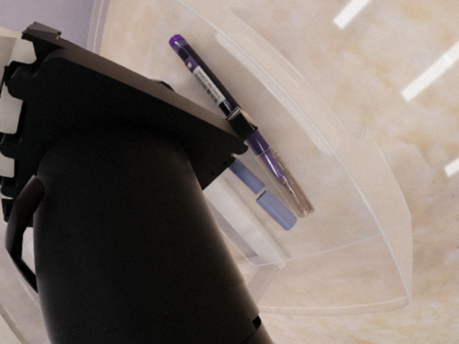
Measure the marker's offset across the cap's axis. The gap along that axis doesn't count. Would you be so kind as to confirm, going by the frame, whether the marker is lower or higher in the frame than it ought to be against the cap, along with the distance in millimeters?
Higher, 2.4 mm
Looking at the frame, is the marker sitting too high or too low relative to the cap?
Too high
